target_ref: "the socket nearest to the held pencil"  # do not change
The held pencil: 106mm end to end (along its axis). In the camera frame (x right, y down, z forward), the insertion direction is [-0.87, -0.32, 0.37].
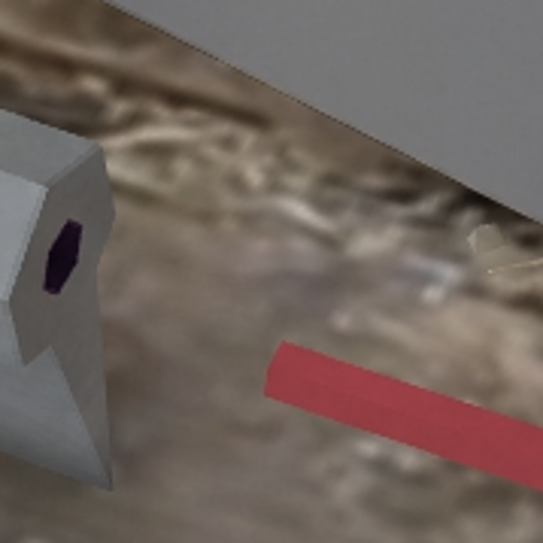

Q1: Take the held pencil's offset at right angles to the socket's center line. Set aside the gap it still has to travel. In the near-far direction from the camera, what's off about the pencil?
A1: It's too far from the camera.
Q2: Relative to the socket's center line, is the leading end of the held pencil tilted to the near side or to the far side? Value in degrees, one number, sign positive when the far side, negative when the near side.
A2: 0
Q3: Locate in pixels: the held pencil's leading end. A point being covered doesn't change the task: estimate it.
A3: [278, 370]
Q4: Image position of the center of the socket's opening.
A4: [62, 257]
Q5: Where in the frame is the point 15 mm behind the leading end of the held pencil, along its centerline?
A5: [430, 421]
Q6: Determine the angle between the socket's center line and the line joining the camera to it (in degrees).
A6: 69
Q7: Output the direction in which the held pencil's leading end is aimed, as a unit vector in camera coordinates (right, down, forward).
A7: [-0.88, -0.31, 0.37]
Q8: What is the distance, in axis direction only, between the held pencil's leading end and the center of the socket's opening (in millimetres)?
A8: 22.0
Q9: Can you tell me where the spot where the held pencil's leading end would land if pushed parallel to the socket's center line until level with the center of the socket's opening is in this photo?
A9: [61, 292]
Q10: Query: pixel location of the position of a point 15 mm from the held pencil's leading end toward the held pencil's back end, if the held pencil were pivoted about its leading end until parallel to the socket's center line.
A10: [429, 424]
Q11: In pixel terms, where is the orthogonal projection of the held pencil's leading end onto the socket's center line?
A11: [280, 334]
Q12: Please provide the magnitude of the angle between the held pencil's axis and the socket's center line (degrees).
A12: 1
